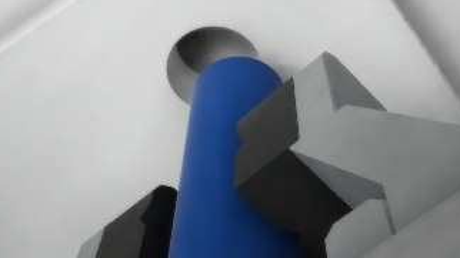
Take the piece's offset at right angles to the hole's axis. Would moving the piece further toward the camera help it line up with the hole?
Yes

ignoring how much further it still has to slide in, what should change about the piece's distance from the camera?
make it closer

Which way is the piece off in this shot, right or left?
It's off to the right.

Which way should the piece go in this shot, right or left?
It should go left.
